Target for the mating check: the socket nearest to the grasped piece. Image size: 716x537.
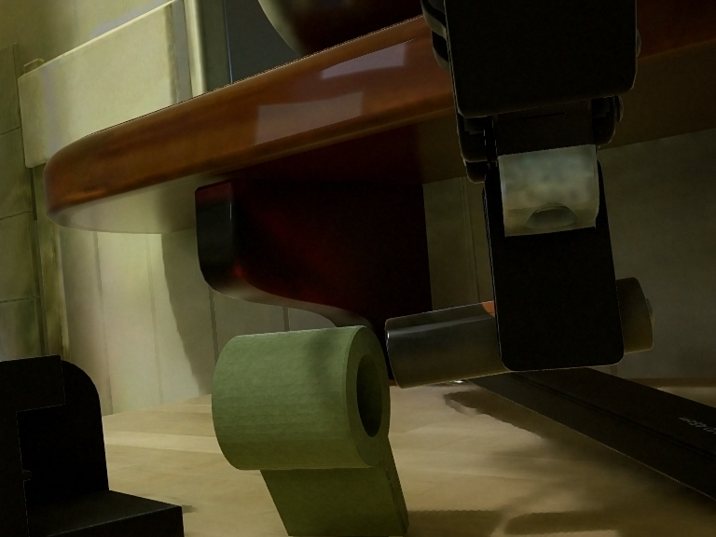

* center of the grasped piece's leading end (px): (390, 355)
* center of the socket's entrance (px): (369, 395)
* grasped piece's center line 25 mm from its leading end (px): (515, 330)
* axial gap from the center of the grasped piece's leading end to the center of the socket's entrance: 4.8 mm
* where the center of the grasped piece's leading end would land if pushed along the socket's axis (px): (367, 356)

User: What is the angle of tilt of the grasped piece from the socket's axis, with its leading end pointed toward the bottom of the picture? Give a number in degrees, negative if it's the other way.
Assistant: +7

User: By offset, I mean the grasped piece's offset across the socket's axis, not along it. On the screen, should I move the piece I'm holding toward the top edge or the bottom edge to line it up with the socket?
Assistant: bottom

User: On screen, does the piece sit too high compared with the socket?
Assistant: Yes

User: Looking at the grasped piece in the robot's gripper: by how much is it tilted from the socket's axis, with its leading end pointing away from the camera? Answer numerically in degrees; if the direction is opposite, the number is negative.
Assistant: -8

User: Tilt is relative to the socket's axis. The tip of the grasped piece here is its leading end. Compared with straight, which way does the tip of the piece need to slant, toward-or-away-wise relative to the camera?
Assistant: Away from the camera
